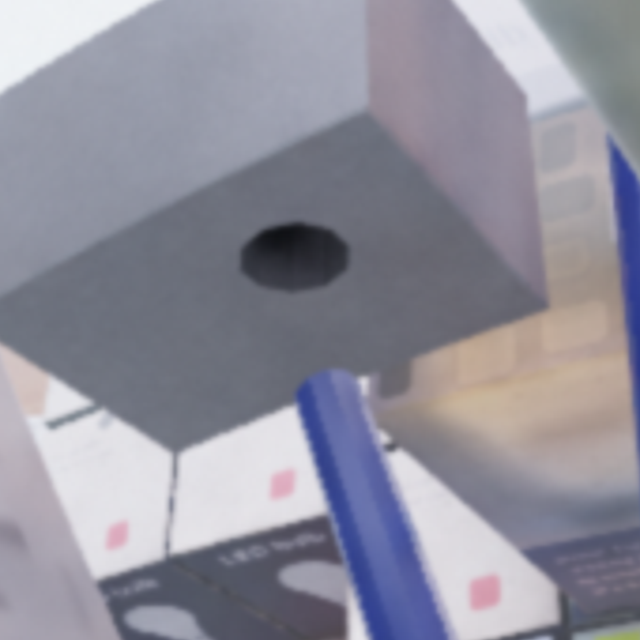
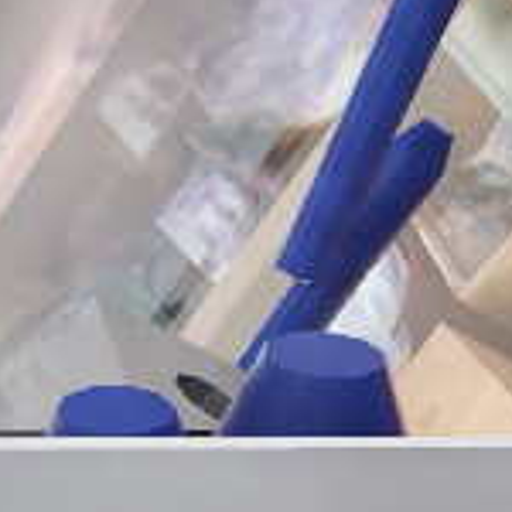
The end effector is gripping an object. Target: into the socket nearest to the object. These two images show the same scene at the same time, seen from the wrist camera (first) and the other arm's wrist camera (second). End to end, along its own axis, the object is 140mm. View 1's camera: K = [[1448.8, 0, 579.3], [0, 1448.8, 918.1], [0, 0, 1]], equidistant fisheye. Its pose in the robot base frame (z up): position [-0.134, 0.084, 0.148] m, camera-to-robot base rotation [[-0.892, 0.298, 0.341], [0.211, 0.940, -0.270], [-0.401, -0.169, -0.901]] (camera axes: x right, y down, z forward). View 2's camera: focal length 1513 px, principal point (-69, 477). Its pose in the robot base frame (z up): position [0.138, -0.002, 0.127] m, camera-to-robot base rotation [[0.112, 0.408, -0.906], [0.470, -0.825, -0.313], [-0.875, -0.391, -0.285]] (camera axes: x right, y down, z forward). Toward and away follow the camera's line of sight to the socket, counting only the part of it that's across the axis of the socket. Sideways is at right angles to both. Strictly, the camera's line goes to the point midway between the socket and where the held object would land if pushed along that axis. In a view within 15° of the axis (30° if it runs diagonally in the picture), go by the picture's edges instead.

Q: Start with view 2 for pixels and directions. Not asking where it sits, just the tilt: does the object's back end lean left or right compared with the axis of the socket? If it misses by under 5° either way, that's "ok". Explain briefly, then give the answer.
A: Leading end at (297, 278)
30 mm back along its center line: (385, 85)
If it were straight, that would be at (422, 102)
The difference has a component of 40.2 px left
At about 7.07 px/mm, that's 40.2 / 7.07 = 5.7 mm
Its back end leans asin(5.7 / 30) = 11° that way, so its leading end points right
So: left
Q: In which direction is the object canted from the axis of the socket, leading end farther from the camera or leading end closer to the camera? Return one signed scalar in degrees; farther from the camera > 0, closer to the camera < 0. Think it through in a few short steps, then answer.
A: If it were straight, the object would be seen about 78° from end-on
It's seen about 92° from end-on
Its back end leans 92 - 78 = 14° farther from the camera, so its leading end points closer to the camera
So: -14
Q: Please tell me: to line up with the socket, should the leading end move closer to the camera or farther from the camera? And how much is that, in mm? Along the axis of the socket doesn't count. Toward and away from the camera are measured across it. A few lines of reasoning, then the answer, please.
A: View 2: leading end at (297, 278), socket at (212, 401)
View 1: leading end at (327, 394), socket at (294, 258)
Let g be the gap along the axis, d the offset away from view 2's camera, and s the offset to the right in view 2
s ≈ -0.4 mm
In view 2 it looks 21.9 mm out along the axis: 0.96 g + 0.3 d = 21.9
In view 1 it looks 3.8 mm across the axis (right is positive): 0.99 d + 0.13 s = 3.8
Solving: g = 21.6 mm, d = 3.9 mm
So: closer, 3.9 mm
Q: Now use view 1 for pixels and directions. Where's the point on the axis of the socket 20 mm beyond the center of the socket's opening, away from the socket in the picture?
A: (294, 387)
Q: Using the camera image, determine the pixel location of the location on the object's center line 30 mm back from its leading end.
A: (393, 584)
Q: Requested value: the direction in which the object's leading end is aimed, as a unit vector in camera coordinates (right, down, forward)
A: [-0.33, -0.86, 0.38]
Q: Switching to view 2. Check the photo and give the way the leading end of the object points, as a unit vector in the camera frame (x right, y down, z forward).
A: [-0.38, 0.91, 0.18]
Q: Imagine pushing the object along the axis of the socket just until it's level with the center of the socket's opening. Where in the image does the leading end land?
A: (215, 393)
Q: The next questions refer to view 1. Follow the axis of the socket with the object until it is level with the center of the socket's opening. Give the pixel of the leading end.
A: (325, 253)
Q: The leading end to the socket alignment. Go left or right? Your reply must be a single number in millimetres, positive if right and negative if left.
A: -3.8
